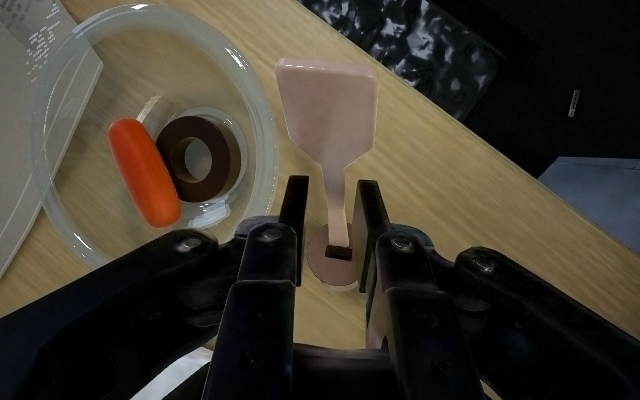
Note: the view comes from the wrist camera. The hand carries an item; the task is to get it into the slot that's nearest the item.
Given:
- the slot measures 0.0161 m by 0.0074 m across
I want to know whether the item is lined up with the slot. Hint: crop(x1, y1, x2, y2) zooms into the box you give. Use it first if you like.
crop(280, 190, 380, 290)
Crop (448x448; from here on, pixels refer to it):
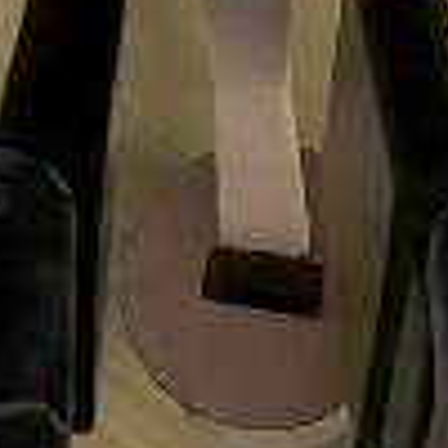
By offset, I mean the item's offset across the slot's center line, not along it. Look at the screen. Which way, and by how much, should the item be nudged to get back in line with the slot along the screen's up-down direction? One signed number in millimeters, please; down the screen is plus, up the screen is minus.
+5 mm
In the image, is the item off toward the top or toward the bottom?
Top
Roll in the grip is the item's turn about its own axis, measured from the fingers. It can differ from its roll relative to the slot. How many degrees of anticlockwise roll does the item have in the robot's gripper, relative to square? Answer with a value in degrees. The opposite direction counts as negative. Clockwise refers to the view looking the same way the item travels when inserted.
-6.5
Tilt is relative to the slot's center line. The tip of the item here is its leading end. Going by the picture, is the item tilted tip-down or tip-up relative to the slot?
tip-down
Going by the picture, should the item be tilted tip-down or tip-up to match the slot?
tip-up
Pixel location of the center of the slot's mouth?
(263, 281)
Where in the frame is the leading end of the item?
(264, 241)
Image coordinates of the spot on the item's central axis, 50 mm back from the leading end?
(254, 120)
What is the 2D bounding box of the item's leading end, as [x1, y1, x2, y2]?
[221, 224, 306, 258]
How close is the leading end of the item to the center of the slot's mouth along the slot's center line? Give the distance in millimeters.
Unclear when looking along the axis: roughly 0 to 10 mm. A side view would settle it.
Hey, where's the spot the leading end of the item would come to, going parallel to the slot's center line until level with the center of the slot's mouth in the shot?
(265, 248)
